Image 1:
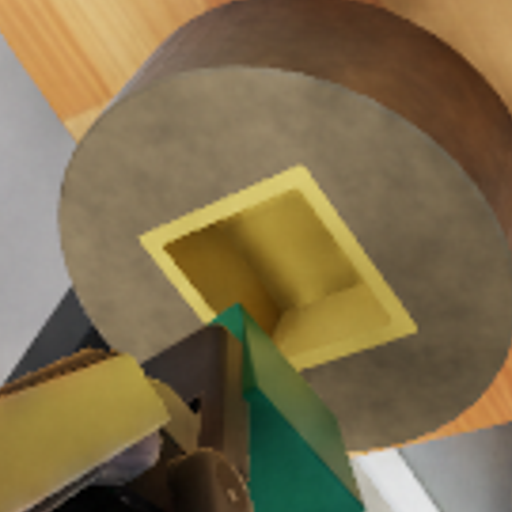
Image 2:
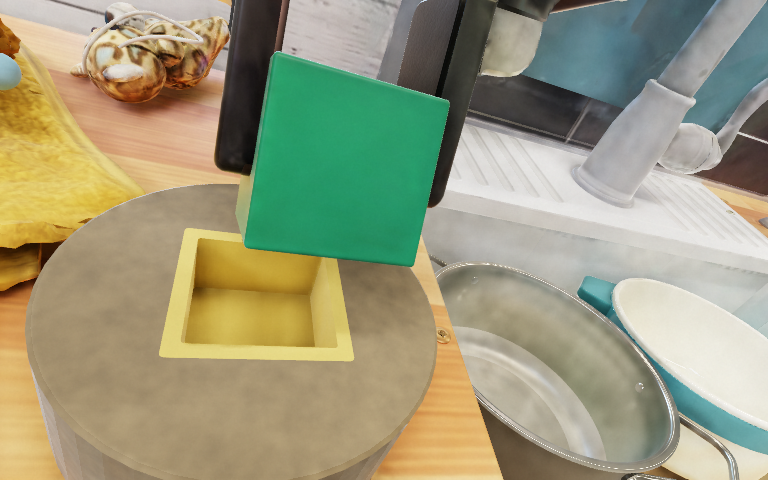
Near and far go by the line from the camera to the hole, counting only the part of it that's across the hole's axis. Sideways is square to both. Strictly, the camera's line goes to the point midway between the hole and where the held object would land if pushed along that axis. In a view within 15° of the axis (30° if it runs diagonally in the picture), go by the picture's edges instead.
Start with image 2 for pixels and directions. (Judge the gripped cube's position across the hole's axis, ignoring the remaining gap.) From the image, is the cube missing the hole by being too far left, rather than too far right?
No
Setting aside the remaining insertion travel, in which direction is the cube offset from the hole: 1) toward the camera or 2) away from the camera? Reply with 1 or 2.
1
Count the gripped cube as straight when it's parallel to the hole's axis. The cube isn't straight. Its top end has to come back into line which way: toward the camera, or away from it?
toward
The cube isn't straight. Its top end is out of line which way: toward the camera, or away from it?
away
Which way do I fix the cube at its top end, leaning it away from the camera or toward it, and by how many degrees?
Toward the camera, 27.5°
